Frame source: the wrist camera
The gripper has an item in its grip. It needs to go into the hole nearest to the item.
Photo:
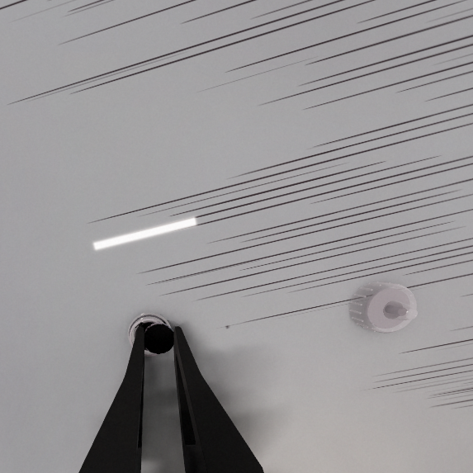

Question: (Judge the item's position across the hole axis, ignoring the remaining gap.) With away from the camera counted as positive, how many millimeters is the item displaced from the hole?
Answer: -2.6 mm
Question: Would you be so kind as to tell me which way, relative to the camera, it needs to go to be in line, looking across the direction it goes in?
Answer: Away from the camera
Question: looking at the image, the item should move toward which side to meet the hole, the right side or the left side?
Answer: the left side
